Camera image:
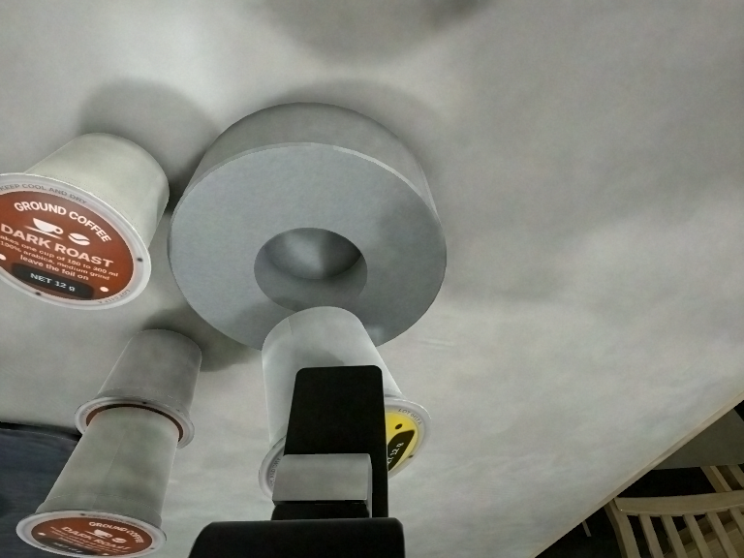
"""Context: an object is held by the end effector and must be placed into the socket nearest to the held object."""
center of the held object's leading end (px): [314, 343]
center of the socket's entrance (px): [311, 274]
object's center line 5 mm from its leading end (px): [317, 354]
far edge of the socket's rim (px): [309, 313]
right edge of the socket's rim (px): [367, 278]
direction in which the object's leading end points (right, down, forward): [-0.33, -0.61, 0.72]
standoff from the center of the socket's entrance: 17.9 mm
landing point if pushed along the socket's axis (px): [316, 308]

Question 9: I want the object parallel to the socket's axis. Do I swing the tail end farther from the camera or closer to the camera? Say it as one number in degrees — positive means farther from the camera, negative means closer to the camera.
3

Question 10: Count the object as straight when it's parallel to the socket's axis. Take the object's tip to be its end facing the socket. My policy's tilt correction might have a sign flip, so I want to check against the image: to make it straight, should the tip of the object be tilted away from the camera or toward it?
The tip should be tilted toward the camera.

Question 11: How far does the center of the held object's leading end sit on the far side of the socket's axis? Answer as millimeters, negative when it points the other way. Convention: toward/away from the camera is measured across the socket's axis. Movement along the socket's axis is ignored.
17.4

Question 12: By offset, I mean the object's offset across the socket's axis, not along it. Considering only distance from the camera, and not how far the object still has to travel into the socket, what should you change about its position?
Move it closer to the camera

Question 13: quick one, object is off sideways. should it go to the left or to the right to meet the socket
to the left

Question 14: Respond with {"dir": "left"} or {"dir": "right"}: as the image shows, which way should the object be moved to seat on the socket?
{"dir": "left"}
